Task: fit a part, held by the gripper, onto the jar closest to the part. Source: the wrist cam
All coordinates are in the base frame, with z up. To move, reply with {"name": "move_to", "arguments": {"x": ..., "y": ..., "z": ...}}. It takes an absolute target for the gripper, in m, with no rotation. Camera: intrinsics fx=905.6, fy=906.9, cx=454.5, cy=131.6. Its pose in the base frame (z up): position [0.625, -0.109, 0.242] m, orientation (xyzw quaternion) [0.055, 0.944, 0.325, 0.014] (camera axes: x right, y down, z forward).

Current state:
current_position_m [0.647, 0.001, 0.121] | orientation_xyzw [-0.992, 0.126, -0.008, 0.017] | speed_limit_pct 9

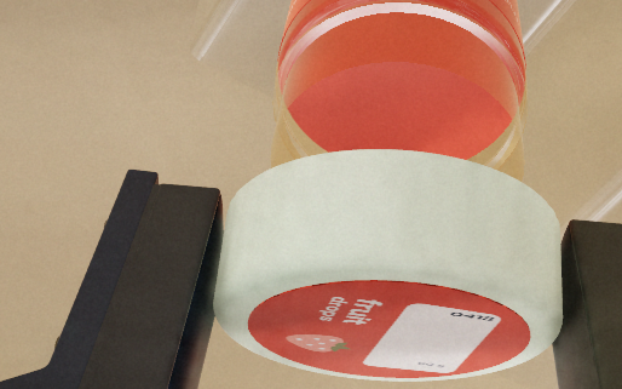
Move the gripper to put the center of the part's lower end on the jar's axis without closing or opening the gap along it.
{"name": "move_to", "arguments": {"x": 0.648, "y": 0.003, "z": 0.121}}
